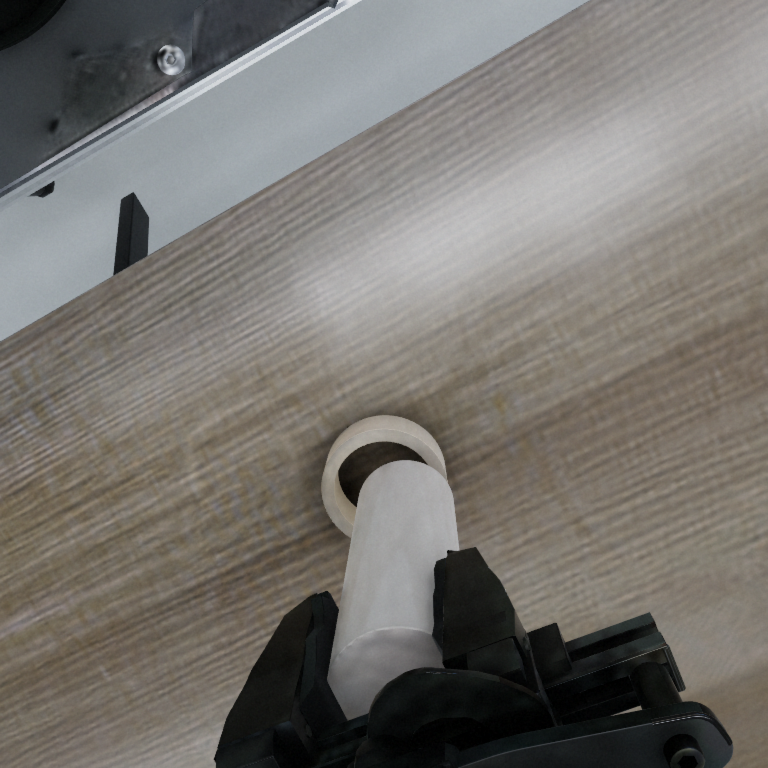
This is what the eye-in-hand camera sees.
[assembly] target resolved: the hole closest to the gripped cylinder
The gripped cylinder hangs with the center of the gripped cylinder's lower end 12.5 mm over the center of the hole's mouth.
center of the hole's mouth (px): (384, 489)
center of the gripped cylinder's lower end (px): (405, 504)
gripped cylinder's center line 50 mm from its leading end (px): (403, 586)
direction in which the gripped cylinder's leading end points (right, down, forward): [0.04, -0.26, 0.96]
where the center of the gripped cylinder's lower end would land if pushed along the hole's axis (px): (405, 489)
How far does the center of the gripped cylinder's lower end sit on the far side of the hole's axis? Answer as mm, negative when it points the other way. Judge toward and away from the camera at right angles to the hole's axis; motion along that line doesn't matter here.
-0.3
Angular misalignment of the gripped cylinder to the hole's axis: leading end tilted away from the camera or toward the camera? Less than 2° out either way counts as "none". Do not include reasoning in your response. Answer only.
none
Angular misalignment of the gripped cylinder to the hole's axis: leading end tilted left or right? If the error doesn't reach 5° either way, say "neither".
neither
